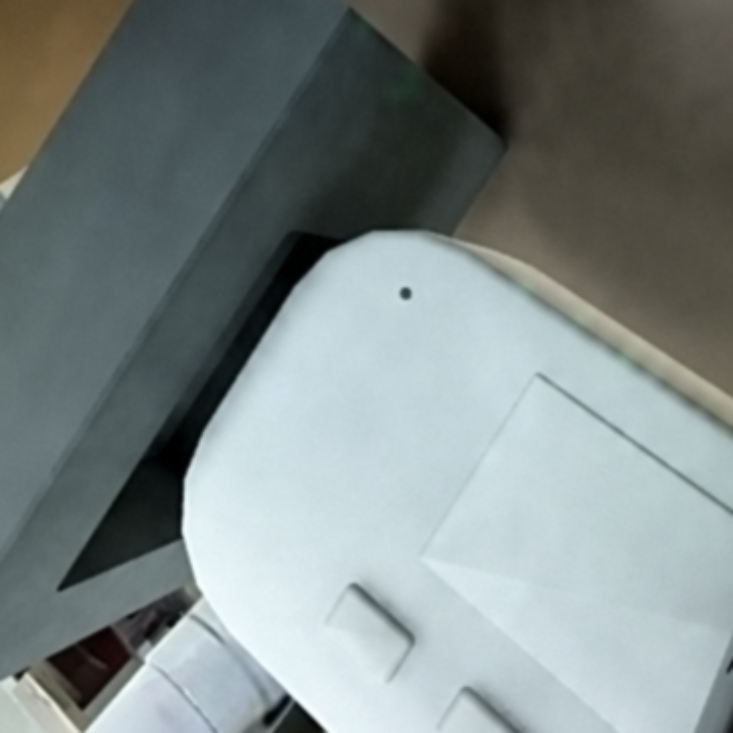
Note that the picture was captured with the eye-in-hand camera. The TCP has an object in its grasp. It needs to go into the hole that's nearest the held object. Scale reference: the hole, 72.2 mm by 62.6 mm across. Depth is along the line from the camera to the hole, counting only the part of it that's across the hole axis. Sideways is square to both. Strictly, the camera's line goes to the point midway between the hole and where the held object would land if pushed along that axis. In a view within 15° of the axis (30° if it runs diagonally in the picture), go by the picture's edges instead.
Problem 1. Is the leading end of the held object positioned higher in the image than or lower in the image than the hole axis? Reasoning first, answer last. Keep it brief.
Leading end at [313, 351], hole at [252, 397]
Gap along the axis ≈ 5.2 mm
Pushed straight in, it lands at [293, 334]
Its miss has a component of 74.6 px up in the image
Scale that way ≈ 5.32 px/mm
Offset = 74.6 / 5.32 = 14.0 mm
=> Higher

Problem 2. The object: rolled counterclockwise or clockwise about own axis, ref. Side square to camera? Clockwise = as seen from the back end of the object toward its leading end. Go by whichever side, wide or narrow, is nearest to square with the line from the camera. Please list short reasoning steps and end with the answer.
Across its leading end, its midline runs from [254, 446] to [373, 256]
Square to the camera, that would run from [243, 446] to [380, 261]
So it's rolled about 15° counterclockwise
=> Counterclockwise

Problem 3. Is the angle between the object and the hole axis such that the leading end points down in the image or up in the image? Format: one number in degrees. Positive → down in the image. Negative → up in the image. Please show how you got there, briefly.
Leading end at [313, 351]
50 mm back along its center line: [540, 532]
If it were straight, that would be at [538, 536]
The difference has a component of 4.3 px up in the image
At about 6.11 px/mm, that's 4.3 / 6.11 = 0.7 mm
Its back end leans asin(0.7 / 50) = 1° that way, so its leading end points down in the image
=> +1

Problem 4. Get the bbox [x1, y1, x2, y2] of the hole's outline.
[52, 228, 400, 594]

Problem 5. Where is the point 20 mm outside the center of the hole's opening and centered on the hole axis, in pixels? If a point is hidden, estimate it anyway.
[331, 467]
